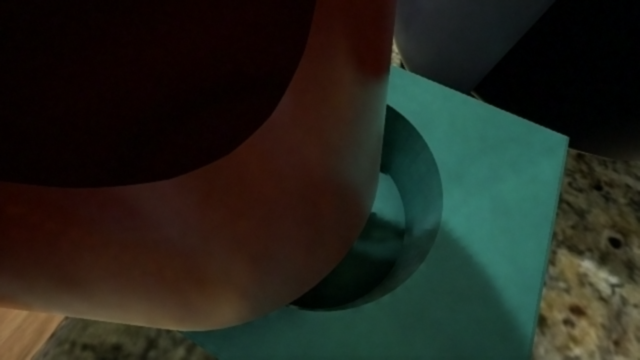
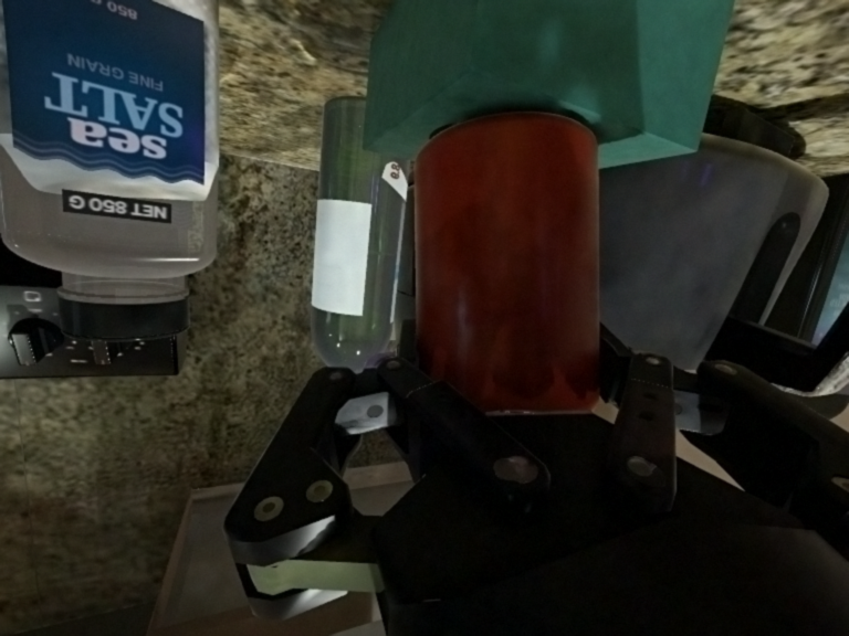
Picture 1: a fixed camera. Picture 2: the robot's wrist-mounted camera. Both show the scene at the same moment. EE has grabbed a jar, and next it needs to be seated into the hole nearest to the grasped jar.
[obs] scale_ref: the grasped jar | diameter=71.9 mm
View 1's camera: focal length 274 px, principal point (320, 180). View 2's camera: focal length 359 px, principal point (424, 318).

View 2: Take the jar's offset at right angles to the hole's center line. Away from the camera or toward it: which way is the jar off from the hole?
toward
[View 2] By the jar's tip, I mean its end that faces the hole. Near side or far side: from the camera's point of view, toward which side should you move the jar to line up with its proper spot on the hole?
Far side
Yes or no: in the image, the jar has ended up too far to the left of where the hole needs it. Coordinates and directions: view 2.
Yes
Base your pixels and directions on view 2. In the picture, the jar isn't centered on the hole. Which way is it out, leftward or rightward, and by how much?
Leftward, 2 mm
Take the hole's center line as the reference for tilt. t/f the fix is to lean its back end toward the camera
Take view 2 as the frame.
false
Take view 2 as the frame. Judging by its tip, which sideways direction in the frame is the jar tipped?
Left
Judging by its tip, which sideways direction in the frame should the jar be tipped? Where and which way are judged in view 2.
Right
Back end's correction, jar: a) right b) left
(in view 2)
b
